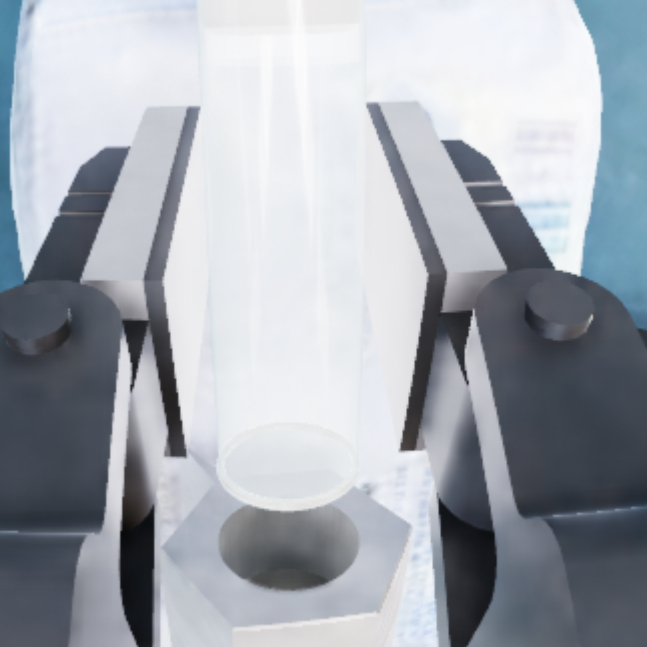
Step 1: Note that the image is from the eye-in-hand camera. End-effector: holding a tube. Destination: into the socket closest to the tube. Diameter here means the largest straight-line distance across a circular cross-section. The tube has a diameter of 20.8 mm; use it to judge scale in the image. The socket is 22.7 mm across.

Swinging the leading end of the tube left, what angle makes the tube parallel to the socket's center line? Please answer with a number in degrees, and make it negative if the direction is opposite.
1
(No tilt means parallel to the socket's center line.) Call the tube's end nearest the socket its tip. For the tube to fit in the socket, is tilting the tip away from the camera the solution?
Yes
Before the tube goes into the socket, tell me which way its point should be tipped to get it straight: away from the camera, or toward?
Away
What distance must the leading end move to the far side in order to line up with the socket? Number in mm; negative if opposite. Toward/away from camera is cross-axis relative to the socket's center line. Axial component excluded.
2
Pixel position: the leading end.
(288, 467)
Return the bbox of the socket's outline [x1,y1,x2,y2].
[217, 495, 359, 590]
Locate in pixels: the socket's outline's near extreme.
(287, 590)
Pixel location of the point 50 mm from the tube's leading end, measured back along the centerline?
(283, 123)
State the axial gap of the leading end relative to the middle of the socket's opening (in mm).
17 mm
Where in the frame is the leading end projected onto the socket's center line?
(290, 458)
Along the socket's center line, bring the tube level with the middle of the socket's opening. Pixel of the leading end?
(286, 548)
